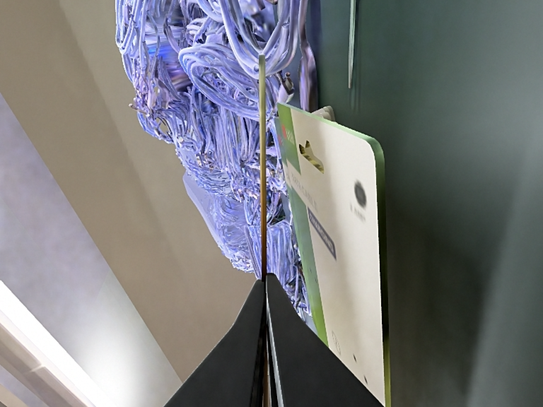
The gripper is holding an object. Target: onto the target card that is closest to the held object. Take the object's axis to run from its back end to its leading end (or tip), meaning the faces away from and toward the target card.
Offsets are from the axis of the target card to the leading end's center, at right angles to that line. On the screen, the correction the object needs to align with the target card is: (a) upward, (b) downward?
(b) downward
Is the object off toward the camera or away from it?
away
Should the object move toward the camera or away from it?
toward
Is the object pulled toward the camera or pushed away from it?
pushed
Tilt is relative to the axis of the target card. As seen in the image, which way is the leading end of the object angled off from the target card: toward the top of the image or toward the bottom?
bottom
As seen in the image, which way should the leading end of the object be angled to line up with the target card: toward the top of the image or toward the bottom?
top
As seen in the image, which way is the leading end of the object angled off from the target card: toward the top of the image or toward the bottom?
bottom
